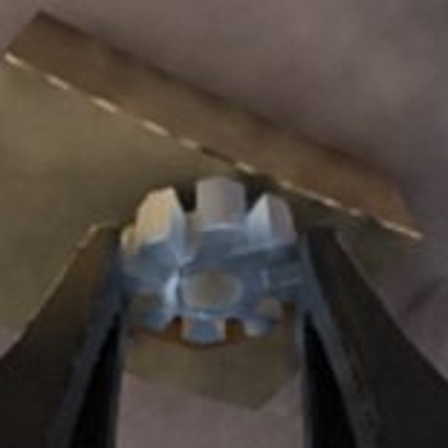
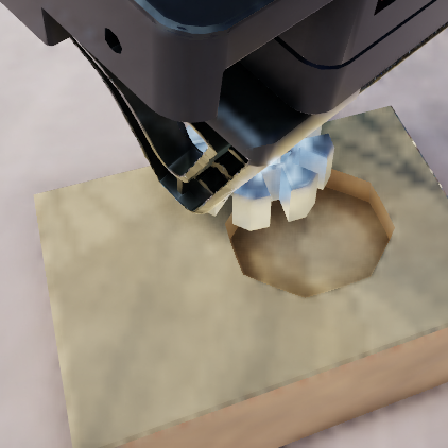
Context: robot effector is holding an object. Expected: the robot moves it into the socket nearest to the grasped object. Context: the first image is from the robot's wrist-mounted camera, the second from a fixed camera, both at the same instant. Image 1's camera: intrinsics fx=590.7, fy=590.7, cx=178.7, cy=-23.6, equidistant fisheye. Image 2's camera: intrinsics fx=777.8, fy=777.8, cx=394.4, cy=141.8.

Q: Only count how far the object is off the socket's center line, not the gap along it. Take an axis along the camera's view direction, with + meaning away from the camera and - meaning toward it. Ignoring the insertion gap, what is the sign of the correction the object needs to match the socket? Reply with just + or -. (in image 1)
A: +

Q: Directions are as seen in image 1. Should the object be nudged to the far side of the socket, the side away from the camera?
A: Yes

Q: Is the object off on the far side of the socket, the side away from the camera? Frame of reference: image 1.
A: No

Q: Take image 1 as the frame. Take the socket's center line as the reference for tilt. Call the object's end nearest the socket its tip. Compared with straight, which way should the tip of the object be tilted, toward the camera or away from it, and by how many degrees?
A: Away from the camera, 6.5°

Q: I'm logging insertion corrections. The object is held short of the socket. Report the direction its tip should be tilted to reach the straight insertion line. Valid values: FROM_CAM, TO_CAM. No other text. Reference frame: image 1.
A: FROM_CAM

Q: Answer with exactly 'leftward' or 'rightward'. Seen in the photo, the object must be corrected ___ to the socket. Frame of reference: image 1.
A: leftward

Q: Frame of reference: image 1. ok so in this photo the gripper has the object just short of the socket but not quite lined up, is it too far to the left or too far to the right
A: too far to the right

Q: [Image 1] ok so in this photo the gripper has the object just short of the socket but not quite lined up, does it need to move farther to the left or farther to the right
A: farther to the left
